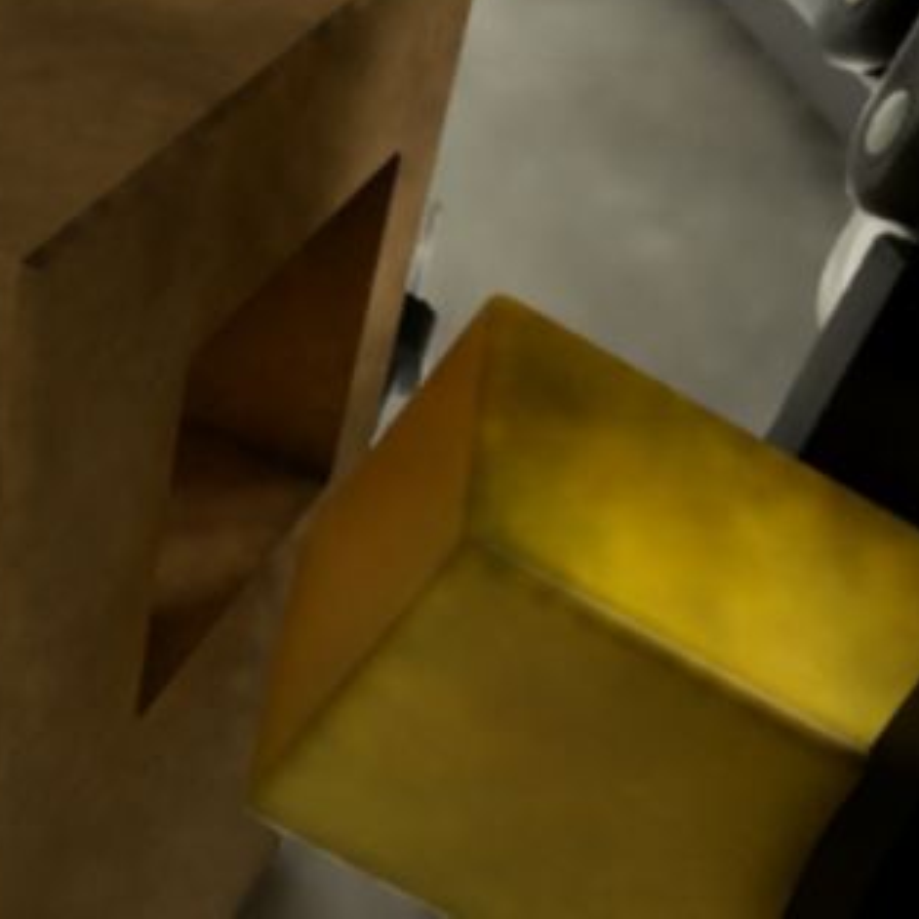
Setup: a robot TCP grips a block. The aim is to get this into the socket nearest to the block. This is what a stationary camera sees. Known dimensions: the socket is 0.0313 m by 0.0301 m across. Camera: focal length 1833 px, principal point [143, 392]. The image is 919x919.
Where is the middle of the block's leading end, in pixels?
[368, 539]
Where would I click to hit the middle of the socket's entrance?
[271, 430]
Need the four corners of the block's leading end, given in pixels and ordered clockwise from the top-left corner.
[496, 280], [468, 543], [232, 814], [296, 537]
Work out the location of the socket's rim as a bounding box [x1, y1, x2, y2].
[133, 145, 403, 726]
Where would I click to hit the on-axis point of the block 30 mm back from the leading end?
[756, 753]
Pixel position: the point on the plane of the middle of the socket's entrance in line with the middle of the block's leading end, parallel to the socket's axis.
[239, 483]
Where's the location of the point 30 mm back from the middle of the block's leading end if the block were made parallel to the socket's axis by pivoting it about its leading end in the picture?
[829, 740]
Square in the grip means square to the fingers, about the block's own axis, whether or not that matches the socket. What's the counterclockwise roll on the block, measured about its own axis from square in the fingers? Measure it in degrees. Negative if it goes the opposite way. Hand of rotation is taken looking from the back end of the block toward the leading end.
10
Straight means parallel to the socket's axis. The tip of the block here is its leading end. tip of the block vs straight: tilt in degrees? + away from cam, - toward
-26°
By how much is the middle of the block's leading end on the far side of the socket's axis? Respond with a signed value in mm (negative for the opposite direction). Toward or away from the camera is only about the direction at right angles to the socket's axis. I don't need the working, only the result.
-2
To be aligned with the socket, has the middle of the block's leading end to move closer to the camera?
no
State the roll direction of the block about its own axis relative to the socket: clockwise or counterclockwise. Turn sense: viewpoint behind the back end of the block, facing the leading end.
clockwise
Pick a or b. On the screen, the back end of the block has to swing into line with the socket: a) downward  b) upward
b
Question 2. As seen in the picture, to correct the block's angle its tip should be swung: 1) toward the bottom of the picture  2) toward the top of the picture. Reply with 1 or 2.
1
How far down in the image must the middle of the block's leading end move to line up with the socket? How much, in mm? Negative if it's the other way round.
-4
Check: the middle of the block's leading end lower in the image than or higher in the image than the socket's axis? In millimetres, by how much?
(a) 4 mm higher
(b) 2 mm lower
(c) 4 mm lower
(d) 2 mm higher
c
